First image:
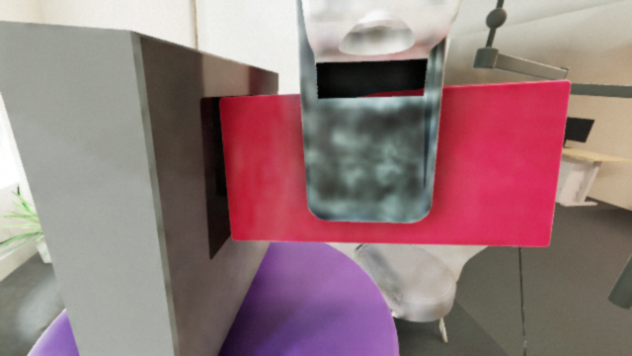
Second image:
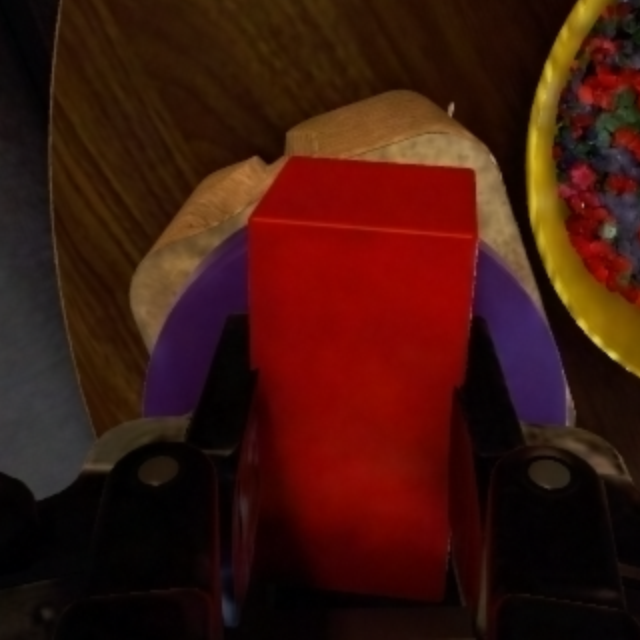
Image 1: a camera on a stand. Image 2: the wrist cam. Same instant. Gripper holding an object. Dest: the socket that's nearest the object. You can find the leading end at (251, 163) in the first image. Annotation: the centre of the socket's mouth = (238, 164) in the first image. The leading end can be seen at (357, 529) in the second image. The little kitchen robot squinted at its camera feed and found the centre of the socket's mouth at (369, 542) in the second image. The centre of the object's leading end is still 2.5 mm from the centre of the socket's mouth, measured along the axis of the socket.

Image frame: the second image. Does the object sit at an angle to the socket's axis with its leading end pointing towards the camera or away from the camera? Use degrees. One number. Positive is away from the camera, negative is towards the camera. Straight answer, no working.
7
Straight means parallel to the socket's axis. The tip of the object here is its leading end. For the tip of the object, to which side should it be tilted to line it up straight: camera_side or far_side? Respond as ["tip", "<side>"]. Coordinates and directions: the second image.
["tip", "camera_side"]
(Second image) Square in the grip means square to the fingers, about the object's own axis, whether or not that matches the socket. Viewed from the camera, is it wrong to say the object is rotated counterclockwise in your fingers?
Yes
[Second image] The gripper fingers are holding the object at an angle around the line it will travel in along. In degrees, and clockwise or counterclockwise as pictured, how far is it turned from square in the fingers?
6 degrees, clockwise
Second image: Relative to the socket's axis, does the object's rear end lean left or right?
Right
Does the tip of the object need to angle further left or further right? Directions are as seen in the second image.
Further right
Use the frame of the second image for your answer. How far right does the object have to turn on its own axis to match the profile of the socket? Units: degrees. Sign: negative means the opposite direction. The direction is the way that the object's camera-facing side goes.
8
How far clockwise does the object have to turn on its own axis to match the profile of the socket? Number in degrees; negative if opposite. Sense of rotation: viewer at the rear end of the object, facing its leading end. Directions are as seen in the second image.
-8
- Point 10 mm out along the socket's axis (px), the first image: (279, 169)
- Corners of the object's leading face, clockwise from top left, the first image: (216, 96), (265, 109), (271, 203), (230, 242)
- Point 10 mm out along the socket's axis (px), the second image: (370, 489)
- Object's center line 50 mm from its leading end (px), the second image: (371, 250)
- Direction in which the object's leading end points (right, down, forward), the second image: [-0.04, 0.93, 0.37]
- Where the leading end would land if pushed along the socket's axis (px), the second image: (357, 542)
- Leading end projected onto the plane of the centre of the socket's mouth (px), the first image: (241, 162)
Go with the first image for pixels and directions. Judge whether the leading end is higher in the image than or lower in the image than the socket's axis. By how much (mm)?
Higher, 0.5 mm
